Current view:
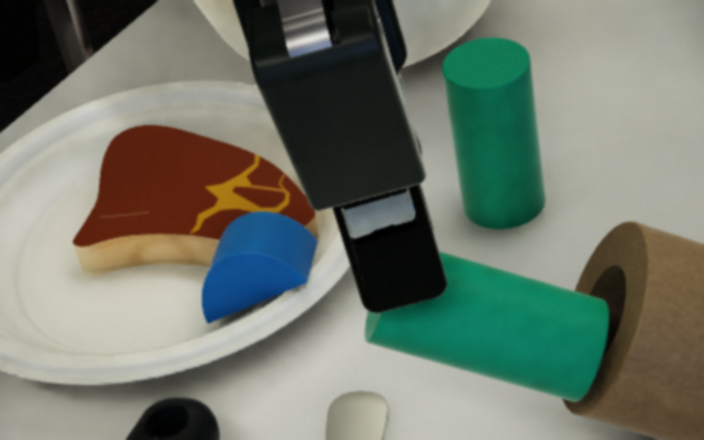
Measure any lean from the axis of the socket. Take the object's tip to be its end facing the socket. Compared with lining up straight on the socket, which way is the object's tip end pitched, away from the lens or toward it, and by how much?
Toward the lens, 5°
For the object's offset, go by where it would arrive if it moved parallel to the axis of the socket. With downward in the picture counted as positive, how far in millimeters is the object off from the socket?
+9.6 mm
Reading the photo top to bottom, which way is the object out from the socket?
Toward the bottom
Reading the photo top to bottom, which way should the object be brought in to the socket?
Toward the top
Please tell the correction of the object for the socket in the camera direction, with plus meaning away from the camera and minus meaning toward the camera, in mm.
+7.1 mm
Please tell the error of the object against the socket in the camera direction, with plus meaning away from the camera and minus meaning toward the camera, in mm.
-7.1 mm
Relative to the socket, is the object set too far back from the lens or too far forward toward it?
Too far forward toward the lens, 7.1 mm.
